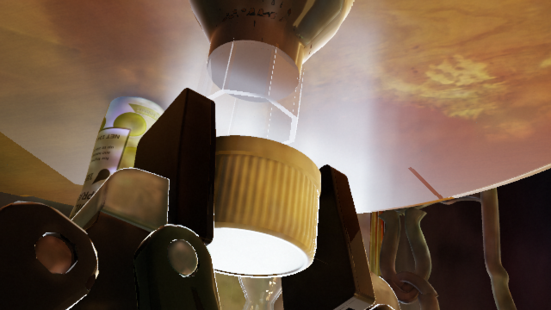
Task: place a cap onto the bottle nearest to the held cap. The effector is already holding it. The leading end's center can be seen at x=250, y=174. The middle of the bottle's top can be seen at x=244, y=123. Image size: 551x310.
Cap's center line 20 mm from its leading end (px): x=238, y=255
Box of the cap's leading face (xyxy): [179, 134, 321, 205]
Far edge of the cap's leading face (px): x=244, y=203
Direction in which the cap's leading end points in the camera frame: [0.10, -0.85, 0.51]
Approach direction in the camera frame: [0.12, -0.85, 0.51]
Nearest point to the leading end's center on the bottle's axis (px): x=235, y=176
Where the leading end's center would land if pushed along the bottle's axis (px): x=258, y=120
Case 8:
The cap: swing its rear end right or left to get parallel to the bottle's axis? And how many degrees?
Left, 0.9°
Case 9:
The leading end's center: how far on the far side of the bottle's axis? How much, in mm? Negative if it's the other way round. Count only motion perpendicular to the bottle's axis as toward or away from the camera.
-2.6
